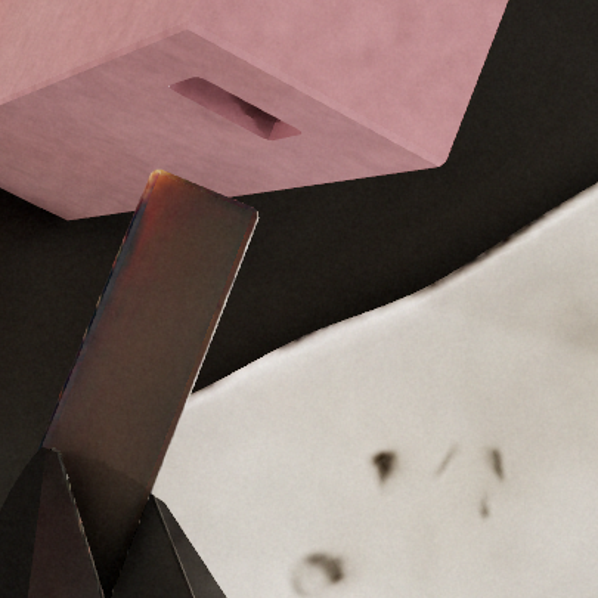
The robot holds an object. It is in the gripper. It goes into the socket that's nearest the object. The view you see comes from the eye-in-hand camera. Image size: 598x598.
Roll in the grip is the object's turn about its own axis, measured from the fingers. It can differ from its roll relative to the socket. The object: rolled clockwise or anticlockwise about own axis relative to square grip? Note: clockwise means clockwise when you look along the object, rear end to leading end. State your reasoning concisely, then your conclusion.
Across its leading end, its midline runs from (150, 174) to (256, 218)
Square in the fingers, that would run from (155, 169) to (249, 222)
So it's rolled about 19° anticlockwise
Answer: Anticlockwise
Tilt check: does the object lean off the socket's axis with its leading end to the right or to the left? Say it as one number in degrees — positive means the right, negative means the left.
0
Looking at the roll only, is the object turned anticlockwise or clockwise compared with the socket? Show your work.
Across its leading end, its midline runs from (150, 174) to (256, 218)
Matched to the socket, that would run from (155, 169) to (250, 222)
So it's rolled about 19° anticlockwise
Answer: Anticlockwise
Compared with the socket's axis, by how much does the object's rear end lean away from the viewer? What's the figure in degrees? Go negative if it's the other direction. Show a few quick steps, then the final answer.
If it were straight, the object would be seen about 77° from end-on
It's seen about 70° from end-on
Its rear end leans 77 - 70 = 7° toward the viewer, so its leading end points away from the viewer
Answer: -7
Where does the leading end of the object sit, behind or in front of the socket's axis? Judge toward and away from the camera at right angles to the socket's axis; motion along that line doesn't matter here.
Behind
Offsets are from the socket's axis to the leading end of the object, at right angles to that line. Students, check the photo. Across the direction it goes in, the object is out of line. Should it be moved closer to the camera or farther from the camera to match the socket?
Closer
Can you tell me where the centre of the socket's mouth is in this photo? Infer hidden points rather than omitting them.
(234, 109)
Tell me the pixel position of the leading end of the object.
(203, 196)
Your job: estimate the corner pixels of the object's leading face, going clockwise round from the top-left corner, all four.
(154, 163), (263, 208), (249, 227), (145, 184)
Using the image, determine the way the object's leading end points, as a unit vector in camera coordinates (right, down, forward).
[0.37, -0.90, 0.25]
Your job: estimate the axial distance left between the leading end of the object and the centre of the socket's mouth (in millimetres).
7.5 mm
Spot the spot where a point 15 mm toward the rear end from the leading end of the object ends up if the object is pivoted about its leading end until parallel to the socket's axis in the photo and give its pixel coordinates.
(139, 351)
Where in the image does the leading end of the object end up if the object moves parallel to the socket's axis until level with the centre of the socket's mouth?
(234, 120)
